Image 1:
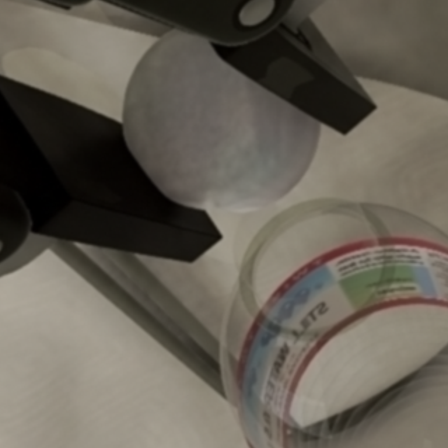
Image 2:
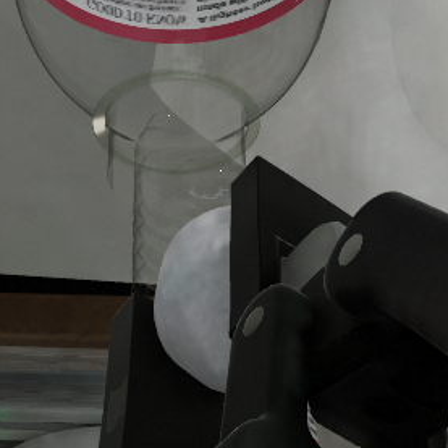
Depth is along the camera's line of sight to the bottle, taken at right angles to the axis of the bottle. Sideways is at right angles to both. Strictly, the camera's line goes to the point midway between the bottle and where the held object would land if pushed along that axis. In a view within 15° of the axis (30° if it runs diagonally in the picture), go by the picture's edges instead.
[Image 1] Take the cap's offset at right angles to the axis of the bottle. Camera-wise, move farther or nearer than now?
Nearer

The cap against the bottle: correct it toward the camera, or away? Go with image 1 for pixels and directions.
toward the camera

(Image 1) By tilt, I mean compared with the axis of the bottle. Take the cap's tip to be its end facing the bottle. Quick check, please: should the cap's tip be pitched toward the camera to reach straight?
Yes

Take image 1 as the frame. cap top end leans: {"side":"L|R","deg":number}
{"side":"L","deg":17}
